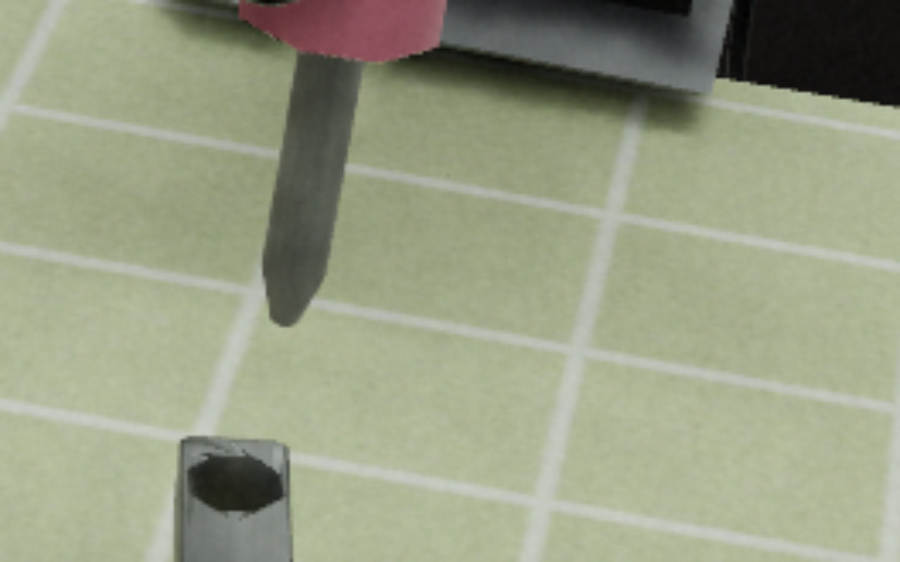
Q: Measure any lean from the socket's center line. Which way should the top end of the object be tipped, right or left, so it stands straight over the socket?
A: It should be tipped left.
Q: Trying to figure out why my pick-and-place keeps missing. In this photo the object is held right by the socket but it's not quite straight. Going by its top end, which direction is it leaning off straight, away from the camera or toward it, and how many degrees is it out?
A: Away from the camera, 6°
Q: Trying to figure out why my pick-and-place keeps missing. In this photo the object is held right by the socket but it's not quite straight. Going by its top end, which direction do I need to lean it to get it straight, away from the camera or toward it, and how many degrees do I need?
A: Toward the camera, 6°
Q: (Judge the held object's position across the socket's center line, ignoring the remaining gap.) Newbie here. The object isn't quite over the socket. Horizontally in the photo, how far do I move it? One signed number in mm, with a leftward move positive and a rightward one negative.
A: +2.5 mm
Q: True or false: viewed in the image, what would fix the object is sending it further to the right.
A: False
